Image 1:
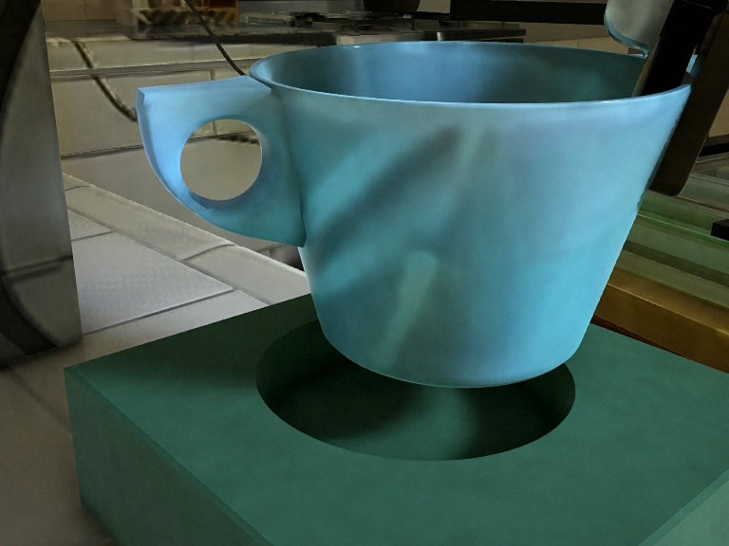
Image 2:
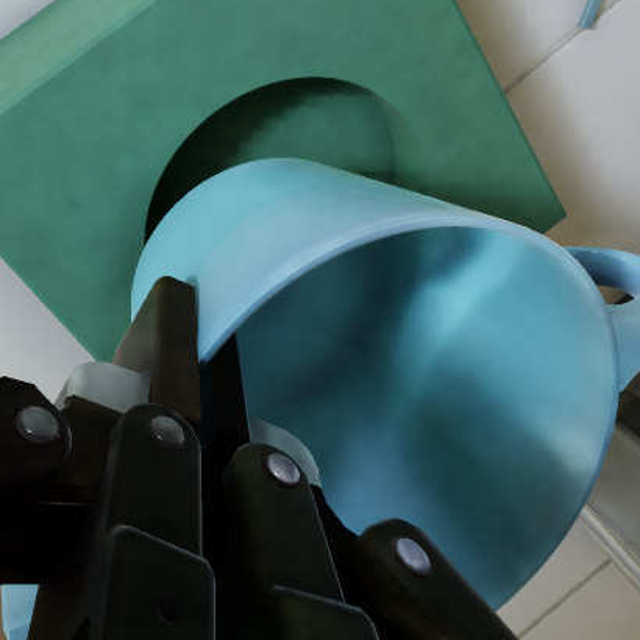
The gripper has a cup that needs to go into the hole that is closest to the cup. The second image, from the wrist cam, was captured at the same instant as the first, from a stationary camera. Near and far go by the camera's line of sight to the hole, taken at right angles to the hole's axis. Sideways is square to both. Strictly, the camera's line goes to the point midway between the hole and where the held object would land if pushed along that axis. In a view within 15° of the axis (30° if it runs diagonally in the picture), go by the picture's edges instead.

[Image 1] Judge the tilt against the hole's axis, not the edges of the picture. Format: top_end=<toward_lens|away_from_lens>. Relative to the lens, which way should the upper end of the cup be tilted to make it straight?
top_end=away_from_lens

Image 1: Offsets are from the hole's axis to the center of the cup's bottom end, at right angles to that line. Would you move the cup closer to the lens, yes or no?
Yes

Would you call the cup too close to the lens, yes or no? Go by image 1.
No

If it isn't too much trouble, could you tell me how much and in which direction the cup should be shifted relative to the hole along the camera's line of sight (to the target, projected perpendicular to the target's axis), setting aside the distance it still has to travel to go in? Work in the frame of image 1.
13.5 mm toward the camera

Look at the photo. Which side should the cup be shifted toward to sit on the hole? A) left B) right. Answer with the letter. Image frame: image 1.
A
